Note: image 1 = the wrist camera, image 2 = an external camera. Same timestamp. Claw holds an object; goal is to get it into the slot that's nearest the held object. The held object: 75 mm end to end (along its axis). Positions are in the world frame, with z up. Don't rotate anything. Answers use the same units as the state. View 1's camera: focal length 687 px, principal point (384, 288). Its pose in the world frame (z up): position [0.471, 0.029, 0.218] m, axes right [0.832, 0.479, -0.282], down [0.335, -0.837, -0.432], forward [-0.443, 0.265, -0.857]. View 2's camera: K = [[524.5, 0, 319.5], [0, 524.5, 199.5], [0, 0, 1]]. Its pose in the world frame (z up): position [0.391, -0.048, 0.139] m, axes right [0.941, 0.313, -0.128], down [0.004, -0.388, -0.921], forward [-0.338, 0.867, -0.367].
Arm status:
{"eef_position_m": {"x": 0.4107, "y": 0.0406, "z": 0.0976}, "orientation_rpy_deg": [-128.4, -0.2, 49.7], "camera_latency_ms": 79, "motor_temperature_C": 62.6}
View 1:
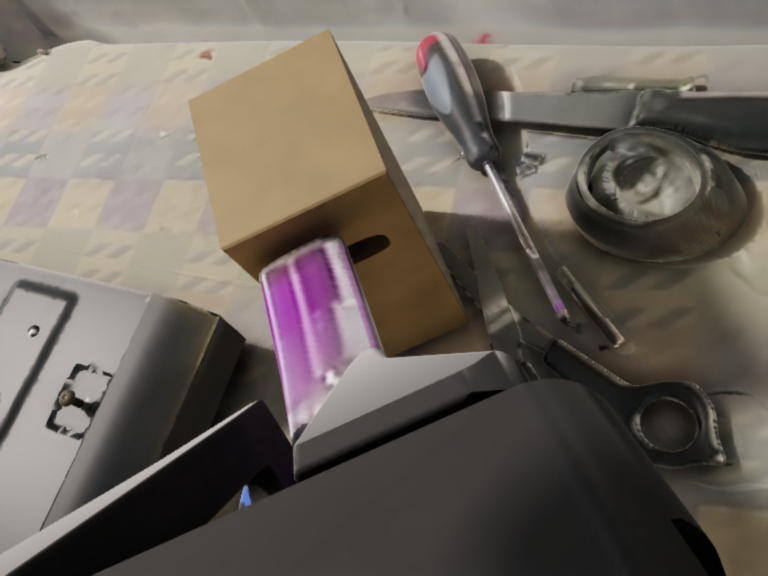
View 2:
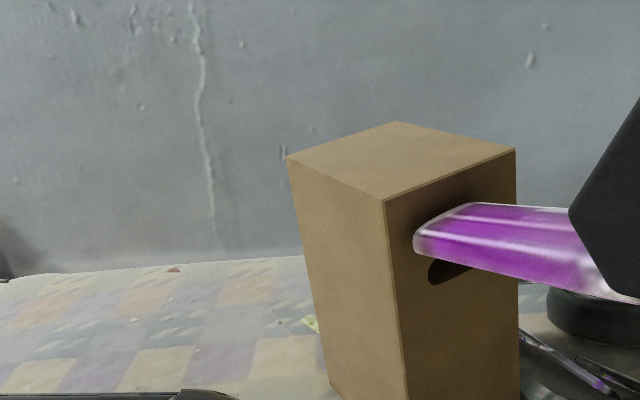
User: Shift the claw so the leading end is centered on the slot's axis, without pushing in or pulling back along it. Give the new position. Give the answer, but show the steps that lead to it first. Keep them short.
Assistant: Now at {"x": 0.4107, "y": 0.0406, "z": 0.0976}
Move by {"x": 0.0057, "y": 0.0063, "z": -0.0134}
x: 0.4107 + 0.0057 = 0.4164
y: 0.0406 + 0.0063 = 0.0469
z: 0.0976 - 0.0134 = 0.0842
So: {"x": 0.4164, "y": 0.0469, "z": 0.0842}
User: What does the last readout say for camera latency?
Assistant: 79 ms
